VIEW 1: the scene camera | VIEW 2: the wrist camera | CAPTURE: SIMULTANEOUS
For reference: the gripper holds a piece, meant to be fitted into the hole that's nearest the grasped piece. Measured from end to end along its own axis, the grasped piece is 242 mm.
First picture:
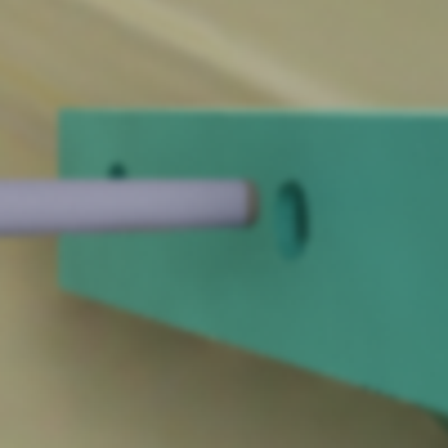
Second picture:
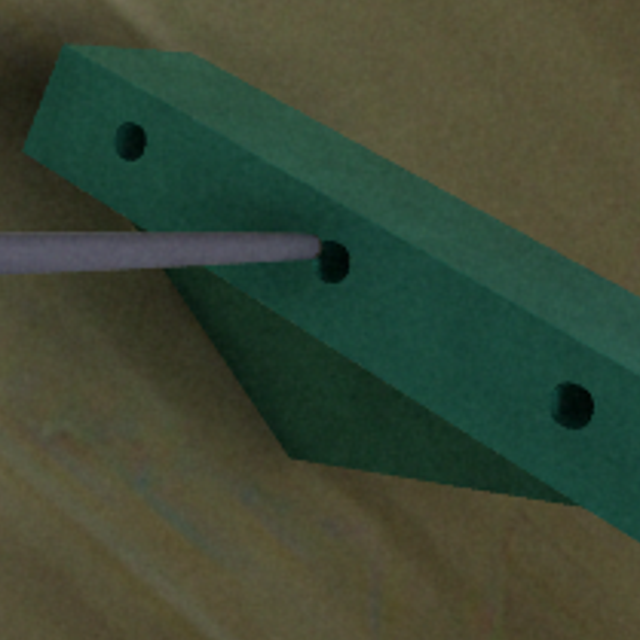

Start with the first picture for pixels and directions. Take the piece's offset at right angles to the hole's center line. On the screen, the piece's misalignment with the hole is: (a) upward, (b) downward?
(a) upward
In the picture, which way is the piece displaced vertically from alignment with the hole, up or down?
Up
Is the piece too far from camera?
Yes
